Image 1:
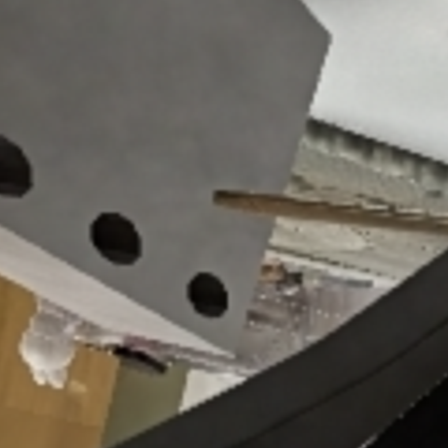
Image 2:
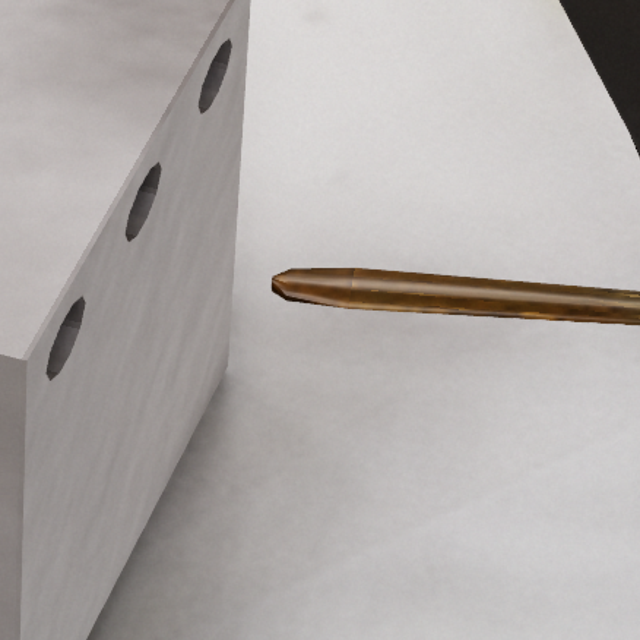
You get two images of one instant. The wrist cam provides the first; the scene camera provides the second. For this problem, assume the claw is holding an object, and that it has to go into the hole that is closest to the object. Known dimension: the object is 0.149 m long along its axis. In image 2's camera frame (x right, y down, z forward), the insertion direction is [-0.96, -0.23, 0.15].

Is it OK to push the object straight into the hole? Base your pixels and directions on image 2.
Not yet. Swing the object's rear end 10° toward the bottom of the picture and 6° to the near side, pivoting on its leading end. Shift the object 5.8 mm toward the top of the picture and 5.7 mm to the near side. Then guide it straight in.

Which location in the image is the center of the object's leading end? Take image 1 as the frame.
(217, 199)

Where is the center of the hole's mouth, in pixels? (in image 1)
(117, 238)

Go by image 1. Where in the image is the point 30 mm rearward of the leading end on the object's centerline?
(377, 218)

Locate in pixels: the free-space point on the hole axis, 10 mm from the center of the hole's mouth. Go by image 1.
(168, 247)

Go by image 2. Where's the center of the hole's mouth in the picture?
(143, 202)

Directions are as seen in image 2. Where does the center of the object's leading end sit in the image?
(271, 283)

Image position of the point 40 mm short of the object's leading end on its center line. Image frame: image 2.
(602, 304)

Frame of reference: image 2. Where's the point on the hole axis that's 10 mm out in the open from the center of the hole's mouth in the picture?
(222, 222)

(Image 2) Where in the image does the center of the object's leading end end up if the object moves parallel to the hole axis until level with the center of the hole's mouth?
(142, 252)

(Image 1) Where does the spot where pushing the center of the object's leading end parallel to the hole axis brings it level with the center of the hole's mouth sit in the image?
(131, 188)

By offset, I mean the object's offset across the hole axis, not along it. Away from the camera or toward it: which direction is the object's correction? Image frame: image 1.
Toward the camera.
